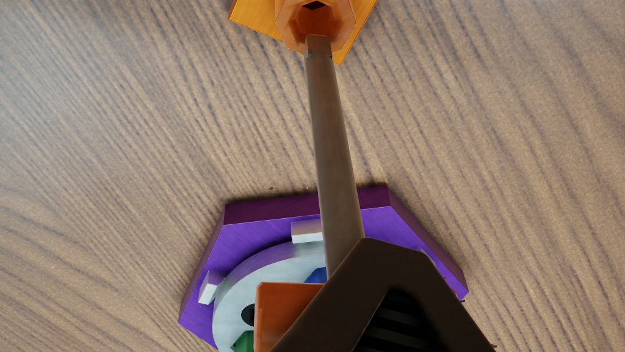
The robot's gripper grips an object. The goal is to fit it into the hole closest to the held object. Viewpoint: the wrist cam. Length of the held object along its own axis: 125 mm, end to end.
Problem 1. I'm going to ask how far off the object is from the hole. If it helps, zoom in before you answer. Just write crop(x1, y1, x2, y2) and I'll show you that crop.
crop(260, 0, 380, 120)
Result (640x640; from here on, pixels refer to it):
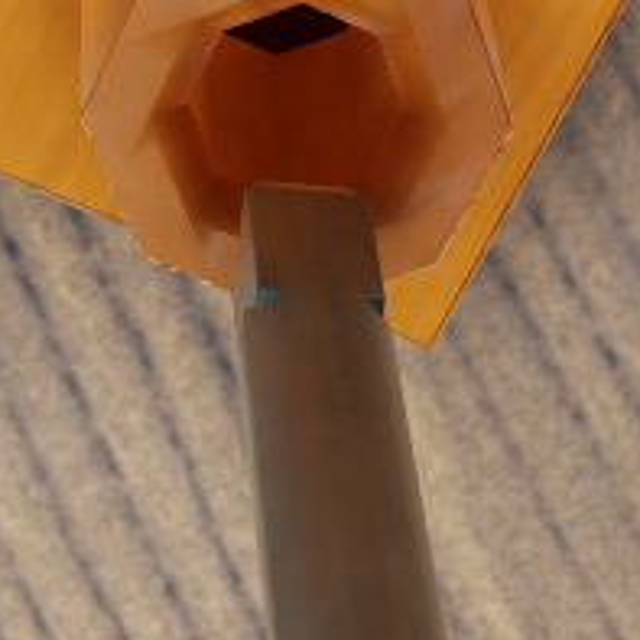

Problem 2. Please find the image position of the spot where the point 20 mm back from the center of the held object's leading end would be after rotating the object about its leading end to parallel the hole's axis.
x=311, y=382

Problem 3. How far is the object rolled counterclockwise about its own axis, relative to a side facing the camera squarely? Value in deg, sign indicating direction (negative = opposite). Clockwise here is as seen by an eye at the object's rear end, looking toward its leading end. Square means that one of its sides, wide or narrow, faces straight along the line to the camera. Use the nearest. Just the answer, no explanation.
-14

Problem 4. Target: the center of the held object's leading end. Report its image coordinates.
x=296, y=226

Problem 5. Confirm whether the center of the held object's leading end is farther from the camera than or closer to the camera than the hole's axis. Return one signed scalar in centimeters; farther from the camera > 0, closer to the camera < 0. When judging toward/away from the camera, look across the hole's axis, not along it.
+0.6

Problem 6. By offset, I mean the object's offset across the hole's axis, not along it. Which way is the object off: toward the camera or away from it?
Away from the camera, 6 mm.

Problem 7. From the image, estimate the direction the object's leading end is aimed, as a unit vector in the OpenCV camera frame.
[-0.06, -0.64, 0.77]

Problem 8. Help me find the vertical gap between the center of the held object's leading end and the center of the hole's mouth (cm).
0.3

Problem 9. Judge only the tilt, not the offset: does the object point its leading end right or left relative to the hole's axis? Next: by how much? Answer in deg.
1° left

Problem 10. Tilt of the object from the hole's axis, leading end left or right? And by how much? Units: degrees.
1° left

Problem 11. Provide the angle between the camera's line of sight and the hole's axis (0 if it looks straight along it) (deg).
26

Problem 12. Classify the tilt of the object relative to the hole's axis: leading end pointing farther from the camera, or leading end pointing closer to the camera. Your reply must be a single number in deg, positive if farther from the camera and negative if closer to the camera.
0

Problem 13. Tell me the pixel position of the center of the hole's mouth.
x=297, y=122

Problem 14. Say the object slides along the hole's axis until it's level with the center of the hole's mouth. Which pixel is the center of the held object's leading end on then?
x=294, y=203

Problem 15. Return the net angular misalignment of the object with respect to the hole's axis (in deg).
1
